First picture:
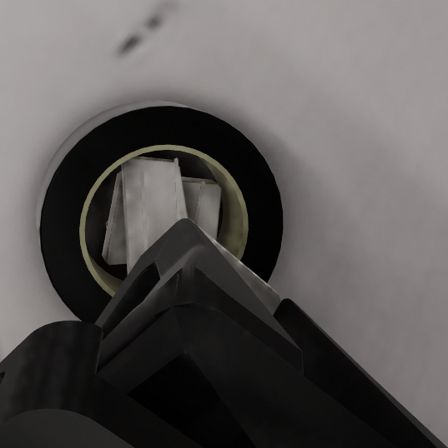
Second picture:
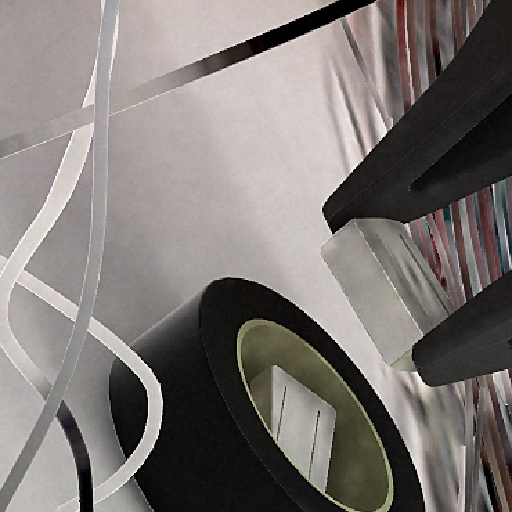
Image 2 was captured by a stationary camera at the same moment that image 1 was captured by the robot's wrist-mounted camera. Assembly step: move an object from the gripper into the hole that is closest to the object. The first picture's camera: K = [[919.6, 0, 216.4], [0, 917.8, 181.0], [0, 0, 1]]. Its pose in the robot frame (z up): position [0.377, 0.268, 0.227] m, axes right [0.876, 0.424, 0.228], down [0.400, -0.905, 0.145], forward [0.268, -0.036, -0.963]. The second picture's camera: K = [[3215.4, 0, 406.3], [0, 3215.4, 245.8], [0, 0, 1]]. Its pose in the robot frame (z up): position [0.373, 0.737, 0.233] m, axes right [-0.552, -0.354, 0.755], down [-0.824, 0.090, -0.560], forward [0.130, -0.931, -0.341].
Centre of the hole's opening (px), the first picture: (165, 229)
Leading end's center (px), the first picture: (205, 292)
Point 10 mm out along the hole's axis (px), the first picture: (173, 238)
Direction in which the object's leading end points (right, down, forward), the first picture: [-0.26, -0.19, 0.95]
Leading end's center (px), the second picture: (376, 308)
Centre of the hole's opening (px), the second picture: (316, 417)
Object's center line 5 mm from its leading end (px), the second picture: (398, 290)
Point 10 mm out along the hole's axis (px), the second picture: (361, 384)
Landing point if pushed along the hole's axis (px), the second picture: (300, 363)
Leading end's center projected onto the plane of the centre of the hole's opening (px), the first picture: (190, 273)
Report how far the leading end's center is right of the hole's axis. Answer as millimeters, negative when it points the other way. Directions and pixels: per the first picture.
5.7
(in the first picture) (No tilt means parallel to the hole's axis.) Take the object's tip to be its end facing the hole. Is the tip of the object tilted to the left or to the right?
The tip is tilted to the left.
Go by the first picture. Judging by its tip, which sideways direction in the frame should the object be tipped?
Right
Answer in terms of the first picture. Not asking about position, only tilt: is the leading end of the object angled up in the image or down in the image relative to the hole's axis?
Up
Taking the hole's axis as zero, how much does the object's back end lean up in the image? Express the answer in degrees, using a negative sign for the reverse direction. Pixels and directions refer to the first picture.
-3
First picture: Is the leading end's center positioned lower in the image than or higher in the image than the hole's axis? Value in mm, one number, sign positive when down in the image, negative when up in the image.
10.6
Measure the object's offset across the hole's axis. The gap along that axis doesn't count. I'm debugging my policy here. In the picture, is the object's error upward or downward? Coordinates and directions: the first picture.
Downward
